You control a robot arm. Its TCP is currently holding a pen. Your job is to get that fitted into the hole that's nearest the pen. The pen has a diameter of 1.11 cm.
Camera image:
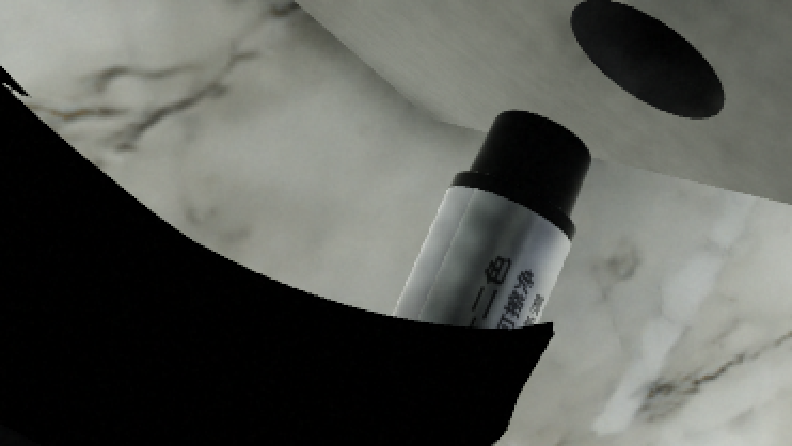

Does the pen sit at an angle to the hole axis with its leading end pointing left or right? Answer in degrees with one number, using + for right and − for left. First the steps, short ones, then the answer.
Leading end at (545, 137)
10 mm back along its center line: (497, 245)
If it were straight, that would be at (482, 239)
The difference has a component of 16.7 px right
At about 12.13 px/mm, that's 16.7 / 12.13 = 1.4 mm
Its rear end leans asin(1.4 / 10) = 8° that way, so its leading end points left
So: -8
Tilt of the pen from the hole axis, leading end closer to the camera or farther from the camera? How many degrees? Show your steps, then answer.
If it were straight, the pen would be seen about 75° from end-on
It's seen about 69° from end-on
Its rear end leans 75 - 69 = 6° closer to the camera, so its leading end points farther from the camera
So: 6° farther
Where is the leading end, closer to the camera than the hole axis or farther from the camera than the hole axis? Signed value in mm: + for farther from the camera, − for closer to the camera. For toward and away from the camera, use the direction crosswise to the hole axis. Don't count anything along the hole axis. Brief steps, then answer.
Leading end at (545, 137), hole at (646, 63)
Gap along the axis ≈ 6.3 mm
Pushed straight in, it lands at (585, 72)
Its miss has a component of 41.6 px farther from the camera
Scale that way ≈ 5.14 px/mm
Offset = 41.6 / 5.14 = 8.1 mm
So: 8.1
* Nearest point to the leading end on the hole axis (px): (600, 137)
